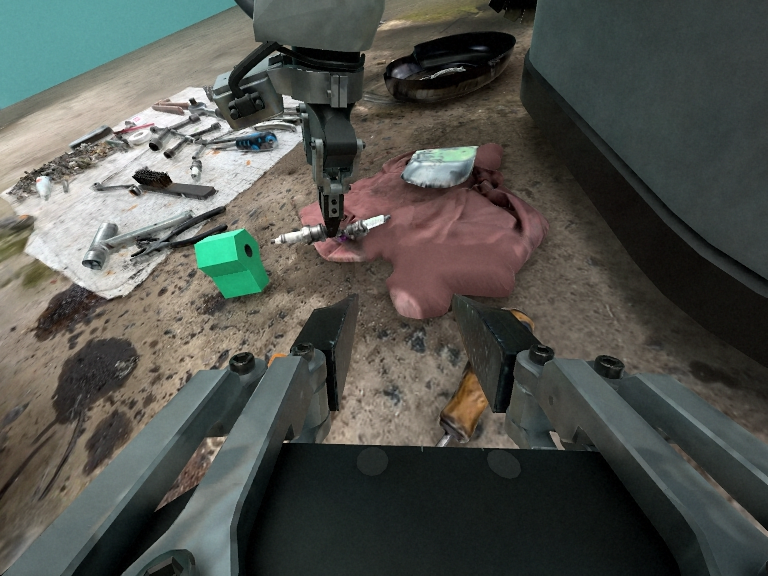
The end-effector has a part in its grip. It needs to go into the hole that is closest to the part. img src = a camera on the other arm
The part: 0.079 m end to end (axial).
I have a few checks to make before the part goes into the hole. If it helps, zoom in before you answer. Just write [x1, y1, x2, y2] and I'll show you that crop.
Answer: [220, 190, 330, 300]
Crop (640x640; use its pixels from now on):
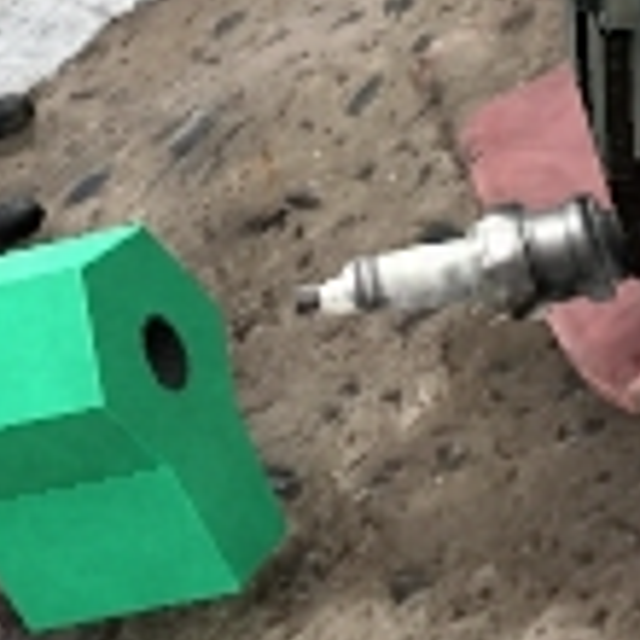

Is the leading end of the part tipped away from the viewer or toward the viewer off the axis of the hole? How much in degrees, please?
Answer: Toward, 11°

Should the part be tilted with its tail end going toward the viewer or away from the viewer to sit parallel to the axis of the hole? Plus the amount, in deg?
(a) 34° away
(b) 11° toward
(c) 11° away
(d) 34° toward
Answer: b

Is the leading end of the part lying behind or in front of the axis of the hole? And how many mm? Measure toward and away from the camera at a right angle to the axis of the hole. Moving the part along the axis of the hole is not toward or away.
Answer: In front, 6.2 mm

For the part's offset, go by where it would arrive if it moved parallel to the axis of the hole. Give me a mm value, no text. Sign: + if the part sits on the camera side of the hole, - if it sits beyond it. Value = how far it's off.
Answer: 6.2
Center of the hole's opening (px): (165, 352)
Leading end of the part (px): (298, 303)
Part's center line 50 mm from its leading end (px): (553, 249)
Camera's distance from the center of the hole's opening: 36.8 cm
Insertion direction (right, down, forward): [-0.98, 0.18, 0.13]
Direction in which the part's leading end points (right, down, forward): [-0.97, 0.22, -0.06]
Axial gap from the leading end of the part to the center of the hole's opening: 33.4 mm
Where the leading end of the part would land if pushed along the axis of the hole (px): (141, 337)
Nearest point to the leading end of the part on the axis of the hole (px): (319, 319)
